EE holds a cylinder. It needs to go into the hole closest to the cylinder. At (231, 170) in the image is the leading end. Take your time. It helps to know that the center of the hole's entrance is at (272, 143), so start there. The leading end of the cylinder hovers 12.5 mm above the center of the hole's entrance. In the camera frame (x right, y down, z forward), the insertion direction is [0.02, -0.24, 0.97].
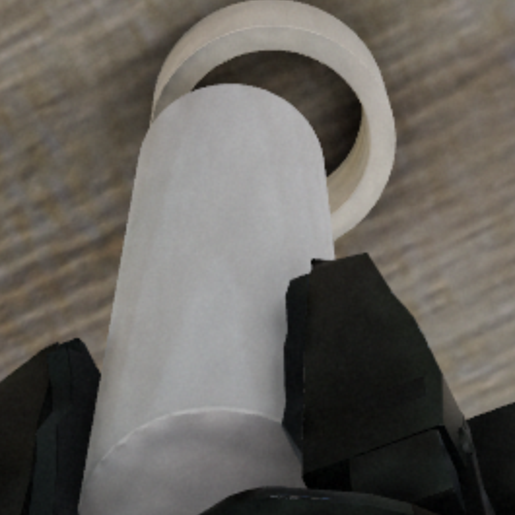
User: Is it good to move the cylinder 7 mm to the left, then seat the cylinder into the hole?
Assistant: No. That move goes the wrong way. Move the cylinder 7 mm to the right. Then push it straight in.
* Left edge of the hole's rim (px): (173, 147)
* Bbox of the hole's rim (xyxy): [174, 50, 369, 233]
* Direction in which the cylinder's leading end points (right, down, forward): [0.04, -0.26, 0.96]
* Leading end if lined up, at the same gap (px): (274, 173)
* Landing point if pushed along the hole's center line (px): (230, 140)
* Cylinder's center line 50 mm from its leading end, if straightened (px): (232, 322)
